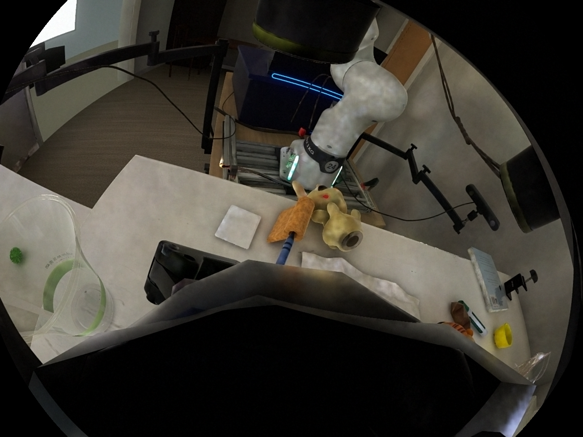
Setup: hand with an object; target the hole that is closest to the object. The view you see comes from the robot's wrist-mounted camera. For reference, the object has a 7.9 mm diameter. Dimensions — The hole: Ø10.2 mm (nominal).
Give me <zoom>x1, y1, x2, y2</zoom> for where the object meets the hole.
<zoom>240, 200, 340, 300</zoom>
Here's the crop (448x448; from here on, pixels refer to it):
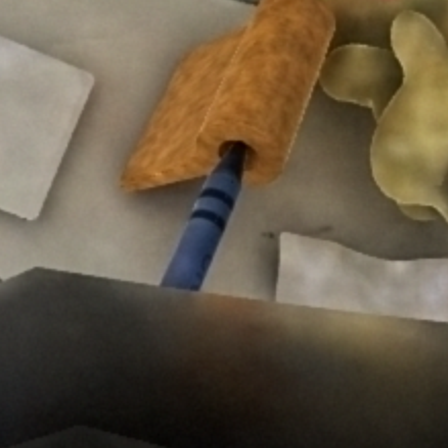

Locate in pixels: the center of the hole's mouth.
x=238, y=155

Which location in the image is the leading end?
x=241, y=144

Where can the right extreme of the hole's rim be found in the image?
x=259, y=164

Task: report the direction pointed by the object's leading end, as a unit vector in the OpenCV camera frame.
[0.31, -0.66, 0.68]

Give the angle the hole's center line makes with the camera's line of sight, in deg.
51°

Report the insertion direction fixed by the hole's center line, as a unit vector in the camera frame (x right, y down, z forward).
[0.30, -0.67, 0.68]

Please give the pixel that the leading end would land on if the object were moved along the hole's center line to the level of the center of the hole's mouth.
x=244, y=137

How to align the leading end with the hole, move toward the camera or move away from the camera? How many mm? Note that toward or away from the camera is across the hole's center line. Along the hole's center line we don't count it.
Away, 6.7 mm

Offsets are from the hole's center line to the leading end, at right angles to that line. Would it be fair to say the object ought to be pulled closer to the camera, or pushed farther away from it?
pushed

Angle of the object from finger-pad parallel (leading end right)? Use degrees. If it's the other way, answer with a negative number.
+1

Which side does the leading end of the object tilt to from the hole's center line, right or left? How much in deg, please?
0°

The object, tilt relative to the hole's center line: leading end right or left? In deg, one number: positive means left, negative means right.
0
